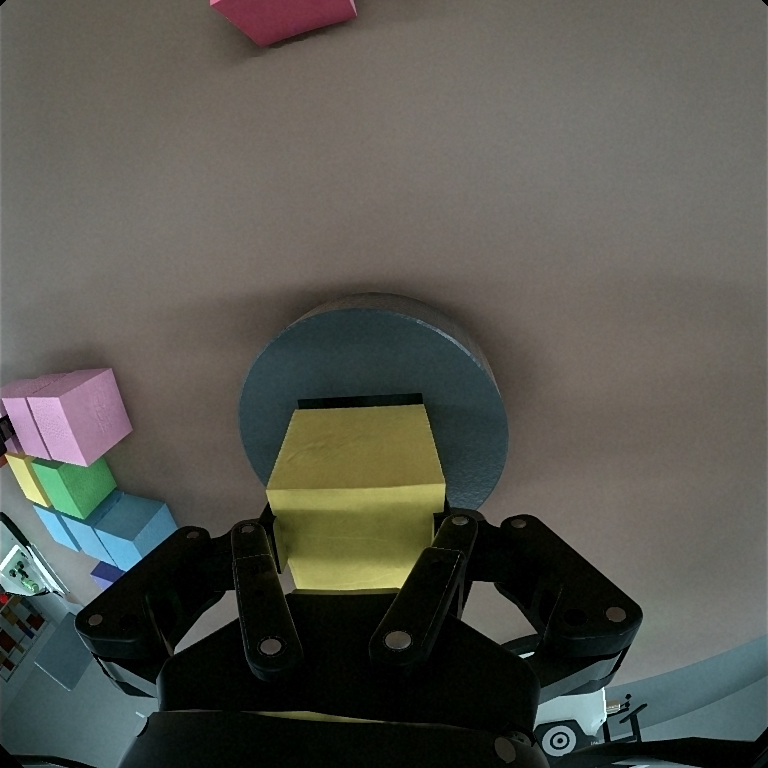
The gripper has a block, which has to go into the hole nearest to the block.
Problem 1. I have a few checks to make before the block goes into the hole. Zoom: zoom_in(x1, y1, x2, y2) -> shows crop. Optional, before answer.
zoom_in(230, 300, 500, 570)
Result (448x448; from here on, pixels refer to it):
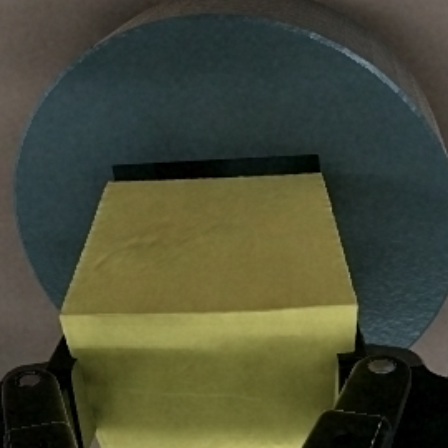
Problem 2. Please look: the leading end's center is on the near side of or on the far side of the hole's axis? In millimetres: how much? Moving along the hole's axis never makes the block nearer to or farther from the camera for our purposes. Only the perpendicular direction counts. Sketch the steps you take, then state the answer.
Leading end at (220, 262), hole at (224, 247)
Gap along the axis ≈ 8.3 mm
Pushed straight in, it lands at (224, 247)
Its miss has a component of 0.2 px to the near side
Scale that way ≈ 2.54 px/mm
Offset = 0.2 / 2.54 = 0.1 mm
So: 0.1 mm to the near side
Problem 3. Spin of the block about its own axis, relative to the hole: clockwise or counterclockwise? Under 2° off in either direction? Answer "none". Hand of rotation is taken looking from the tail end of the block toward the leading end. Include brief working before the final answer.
Across its leading end, its midline runs from (121, 265) to (321, 257)
Matched to the hole, that would run from (122, 271) to (320, 251)
So it's rolled about 5° clockwise
So: clockwise
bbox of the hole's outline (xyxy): [110, 154, 331, 321]
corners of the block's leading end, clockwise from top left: (106, 181), (322, 171), (319, 329), (135, 335)
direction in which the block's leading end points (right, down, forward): [-0.03, -0.42, 0.91]
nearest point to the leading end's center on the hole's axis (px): (220, 262)
